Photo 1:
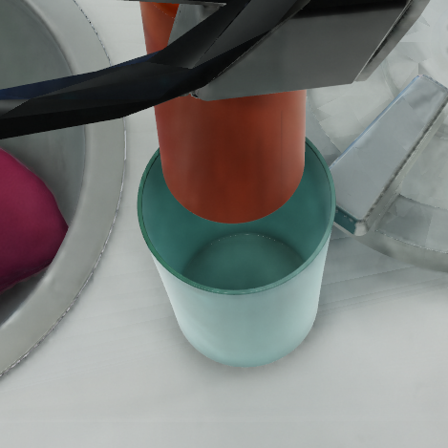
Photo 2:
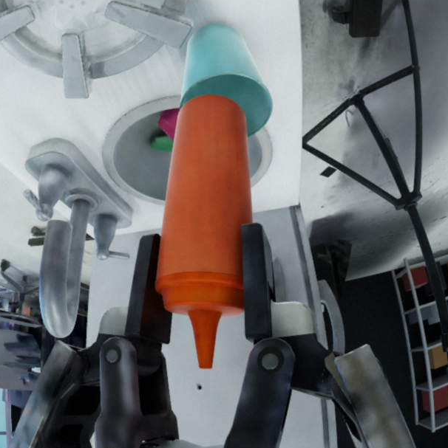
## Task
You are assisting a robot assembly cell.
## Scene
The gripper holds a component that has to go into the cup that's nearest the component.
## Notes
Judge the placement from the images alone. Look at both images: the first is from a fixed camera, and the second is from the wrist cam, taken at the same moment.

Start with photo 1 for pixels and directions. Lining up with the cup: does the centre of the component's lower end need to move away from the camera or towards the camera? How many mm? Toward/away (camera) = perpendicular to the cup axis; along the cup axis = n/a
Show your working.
Photo 1: leading end at (233, 163), cup at (236, 200)
Photo 2: leading end at (211, 119), cup at (226, 111)
Let g be the gap along the axis, d the offset away from photo 1's camera, and s the offset to the right in photo 1
s ≈ 0.2 mm
In photo 1 it looks 8.9 mm out along the axis: 0.4 g + 0.92 d = 8.9
In photo 2 it looks 3.0 mm out along the axis: 0.66 g + 0.06 d - 0.75 s = 3.0
Solving: g = 4.1 mm, d = 7.9 mm
=> 7.9 mm towards
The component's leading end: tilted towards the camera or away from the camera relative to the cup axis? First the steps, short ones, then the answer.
If it were straight, the component would be seen about 25° from end-on
It's seen about 30° from end-on
Its back end leans 30 - 25 = 5° away from the camera, so its leading end points towards the camera
=> towards
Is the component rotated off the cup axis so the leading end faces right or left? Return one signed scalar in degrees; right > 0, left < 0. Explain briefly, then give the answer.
Leading end at (233, 163)
20 mm back along its center line: (230, 119)
If it were straight, that would be at (229, 126)
The difference has a component of 1.9 px right
At about 4.41 px/mm, that's 1.9 / 4.41 = 0.4 mm
Its back end leans asin(0.4 / 20) = 1° that way, so its leading end points left
=> -1
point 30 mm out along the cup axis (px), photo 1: (231, 146)
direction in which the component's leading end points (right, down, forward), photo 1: [0.03, 0.51, 0.86]
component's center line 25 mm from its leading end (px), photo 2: (210, 157)
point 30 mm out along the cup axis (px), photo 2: (233, 156)
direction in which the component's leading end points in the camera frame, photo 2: [0.03, -0.86, 0.51]
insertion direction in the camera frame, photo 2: [-0.06, -0.86, 0.51]
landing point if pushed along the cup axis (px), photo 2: (211, 114)
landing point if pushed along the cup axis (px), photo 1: (233, 170)
